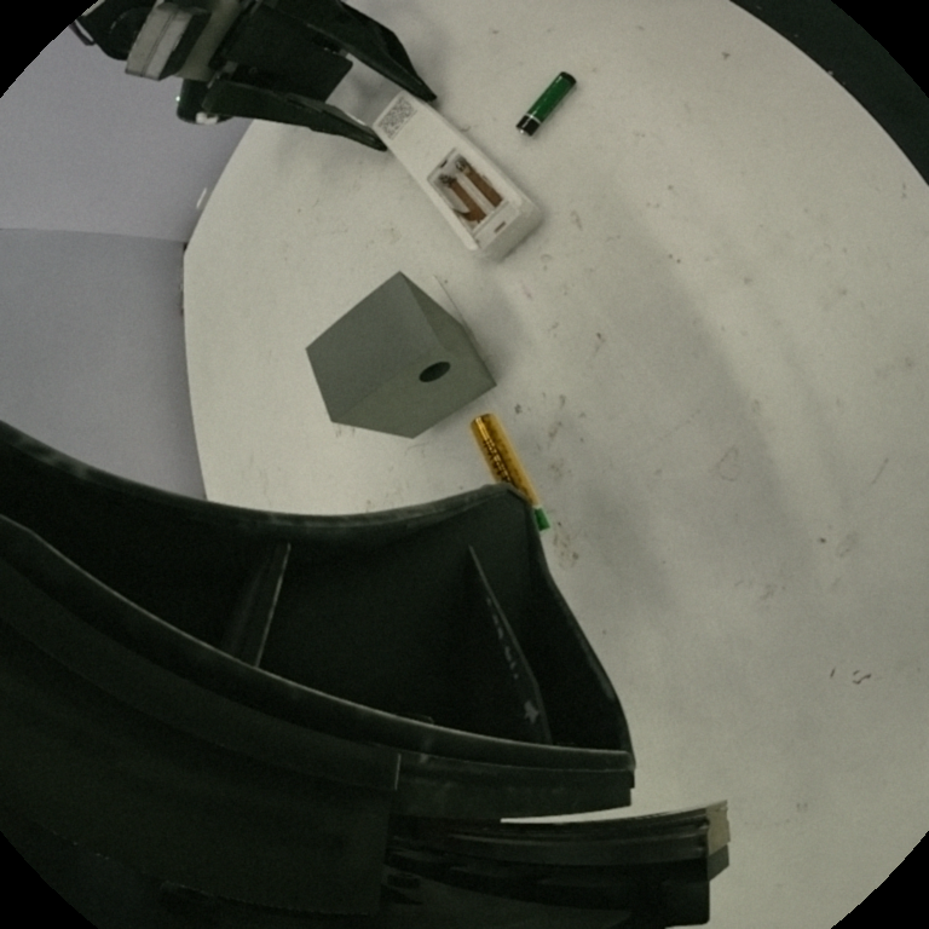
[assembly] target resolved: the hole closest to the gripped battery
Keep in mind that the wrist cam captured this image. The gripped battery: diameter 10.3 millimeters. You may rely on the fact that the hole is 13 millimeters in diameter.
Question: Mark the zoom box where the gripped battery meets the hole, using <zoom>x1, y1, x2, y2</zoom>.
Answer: <zoom>370, 320, 590, 540</zoom>
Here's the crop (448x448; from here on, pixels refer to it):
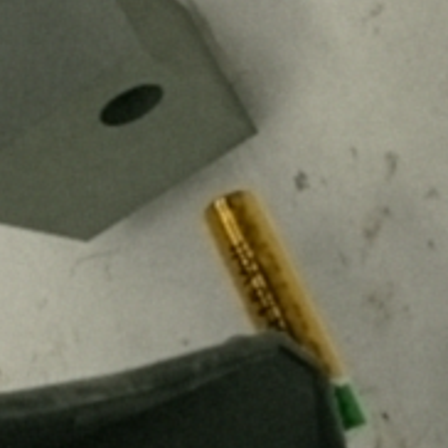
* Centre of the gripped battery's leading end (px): [228, 206]
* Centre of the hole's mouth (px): [131, 105]
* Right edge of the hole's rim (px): [163, 89]
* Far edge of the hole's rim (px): [139, 118]
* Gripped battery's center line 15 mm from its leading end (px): [265, 282]
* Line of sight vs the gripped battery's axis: 63 deg
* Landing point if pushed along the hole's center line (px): [159, 75]
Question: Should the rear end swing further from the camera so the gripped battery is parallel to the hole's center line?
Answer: Yes
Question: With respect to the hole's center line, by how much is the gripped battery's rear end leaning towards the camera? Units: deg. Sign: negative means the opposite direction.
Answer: 9
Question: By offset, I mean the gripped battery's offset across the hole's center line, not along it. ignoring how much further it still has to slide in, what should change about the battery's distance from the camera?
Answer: make it farther
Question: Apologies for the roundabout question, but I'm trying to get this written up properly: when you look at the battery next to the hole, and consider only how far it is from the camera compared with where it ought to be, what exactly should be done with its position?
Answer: Move it farther from the camera
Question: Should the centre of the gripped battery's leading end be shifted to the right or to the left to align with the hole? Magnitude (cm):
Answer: 0.69 cm left
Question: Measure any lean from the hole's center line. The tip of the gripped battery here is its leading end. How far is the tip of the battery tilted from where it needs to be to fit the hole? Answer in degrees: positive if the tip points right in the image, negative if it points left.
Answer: +2°
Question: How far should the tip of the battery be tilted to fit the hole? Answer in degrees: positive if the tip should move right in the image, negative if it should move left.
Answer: -2°
